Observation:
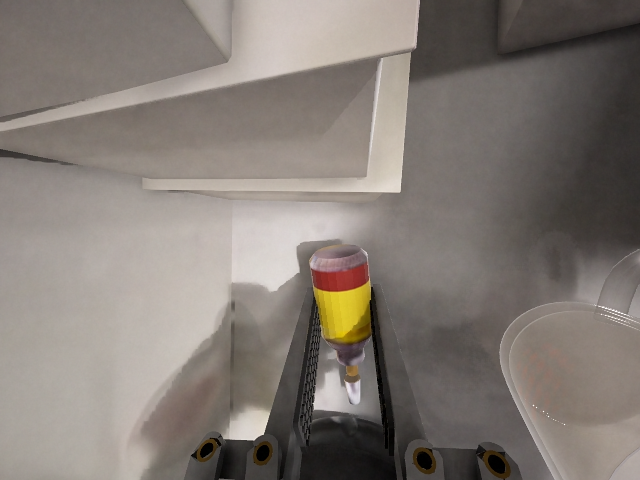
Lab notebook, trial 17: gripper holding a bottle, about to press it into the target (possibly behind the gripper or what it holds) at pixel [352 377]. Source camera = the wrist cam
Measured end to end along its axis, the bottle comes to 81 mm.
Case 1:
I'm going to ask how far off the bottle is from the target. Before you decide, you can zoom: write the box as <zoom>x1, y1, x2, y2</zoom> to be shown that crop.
<zoom>310, 310, 410, 410</zoom>
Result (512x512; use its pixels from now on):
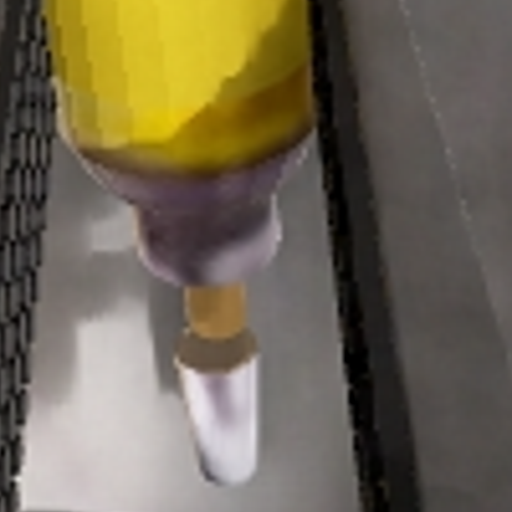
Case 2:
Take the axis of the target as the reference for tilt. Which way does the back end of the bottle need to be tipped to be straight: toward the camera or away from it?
The back end needs to be tipped away from the camera.
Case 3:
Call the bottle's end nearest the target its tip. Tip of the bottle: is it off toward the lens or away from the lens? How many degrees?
Away from the lens, 7°
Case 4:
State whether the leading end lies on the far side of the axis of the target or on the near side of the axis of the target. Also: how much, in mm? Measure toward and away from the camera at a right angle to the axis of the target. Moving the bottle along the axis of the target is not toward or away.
4.4 mm to the near side
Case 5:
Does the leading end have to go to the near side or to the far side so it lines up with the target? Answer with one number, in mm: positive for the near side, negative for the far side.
-4.4
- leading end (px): (217, 316)
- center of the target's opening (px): (215, 346)
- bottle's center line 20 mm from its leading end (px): (200, 176)
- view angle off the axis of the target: 54°
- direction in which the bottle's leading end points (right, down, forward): [0.14, 0.96, 0.23]
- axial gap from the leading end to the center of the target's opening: 7.1 mm
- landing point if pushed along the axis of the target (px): (223, 369)
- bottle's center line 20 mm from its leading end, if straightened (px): (202, 164)
